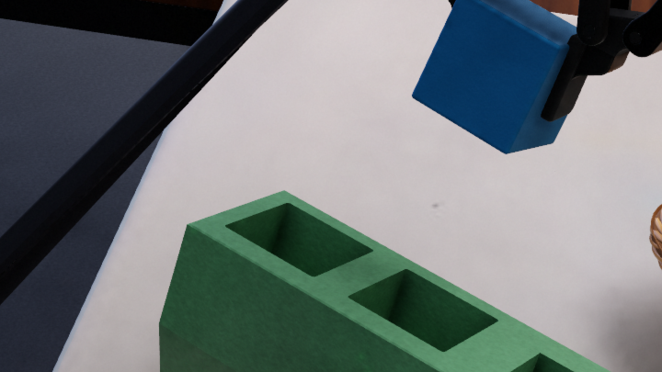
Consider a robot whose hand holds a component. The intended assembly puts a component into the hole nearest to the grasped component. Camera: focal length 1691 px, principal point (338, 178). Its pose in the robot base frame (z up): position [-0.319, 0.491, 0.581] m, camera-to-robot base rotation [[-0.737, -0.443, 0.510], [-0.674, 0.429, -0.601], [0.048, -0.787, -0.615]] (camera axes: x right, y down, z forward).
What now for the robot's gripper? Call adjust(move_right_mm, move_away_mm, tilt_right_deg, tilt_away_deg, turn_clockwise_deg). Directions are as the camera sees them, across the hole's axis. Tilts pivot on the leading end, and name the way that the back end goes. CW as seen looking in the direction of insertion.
adjust(3.1, -14.1, -6, -4, 0)

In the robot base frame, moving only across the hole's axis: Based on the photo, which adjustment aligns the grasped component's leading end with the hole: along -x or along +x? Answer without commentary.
-x

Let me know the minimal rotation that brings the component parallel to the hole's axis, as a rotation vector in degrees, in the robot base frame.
[-6, 4, 1]

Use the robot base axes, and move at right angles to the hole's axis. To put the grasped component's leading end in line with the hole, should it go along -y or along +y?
+y

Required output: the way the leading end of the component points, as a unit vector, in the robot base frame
[0.08, 0.44, -0.90]

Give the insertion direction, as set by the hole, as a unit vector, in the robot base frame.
[0.01, 0.34, -0.94]

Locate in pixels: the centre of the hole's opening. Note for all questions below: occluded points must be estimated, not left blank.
(424, 308)

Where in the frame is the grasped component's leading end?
(482, 121)

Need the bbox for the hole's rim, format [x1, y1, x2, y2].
[346, 268, 499, 352]

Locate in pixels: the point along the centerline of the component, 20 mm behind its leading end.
(503, 79)

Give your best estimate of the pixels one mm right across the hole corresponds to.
2.3

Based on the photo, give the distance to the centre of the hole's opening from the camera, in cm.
72.9 cm

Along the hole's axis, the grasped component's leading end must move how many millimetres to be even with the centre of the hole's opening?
84.1 mm

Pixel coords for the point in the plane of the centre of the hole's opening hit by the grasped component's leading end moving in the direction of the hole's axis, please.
(422, 293)

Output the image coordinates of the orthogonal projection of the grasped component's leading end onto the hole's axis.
(485, 134)

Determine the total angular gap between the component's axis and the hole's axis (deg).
7°
